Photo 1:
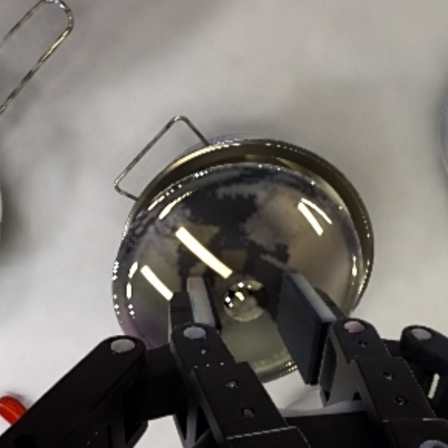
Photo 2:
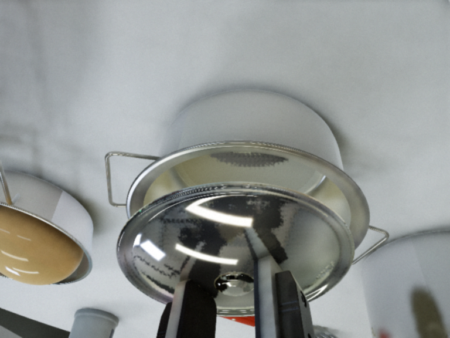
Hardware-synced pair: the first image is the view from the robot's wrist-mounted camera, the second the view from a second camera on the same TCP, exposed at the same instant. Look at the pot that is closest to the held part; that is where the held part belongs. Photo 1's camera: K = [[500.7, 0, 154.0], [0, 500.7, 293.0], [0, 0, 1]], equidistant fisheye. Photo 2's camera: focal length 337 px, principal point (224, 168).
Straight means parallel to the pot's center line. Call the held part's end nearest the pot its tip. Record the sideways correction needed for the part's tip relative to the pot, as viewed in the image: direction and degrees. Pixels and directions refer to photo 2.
Right, 5°
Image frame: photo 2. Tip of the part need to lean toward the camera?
Yes
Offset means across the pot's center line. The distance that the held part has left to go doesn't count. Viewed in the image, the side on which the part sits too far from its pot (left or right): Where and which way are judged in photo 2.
Left
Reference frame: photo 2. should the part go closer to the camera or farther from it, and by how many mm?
closer to the camera, 3 mm
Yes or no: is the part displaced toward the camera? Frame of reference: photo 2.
No
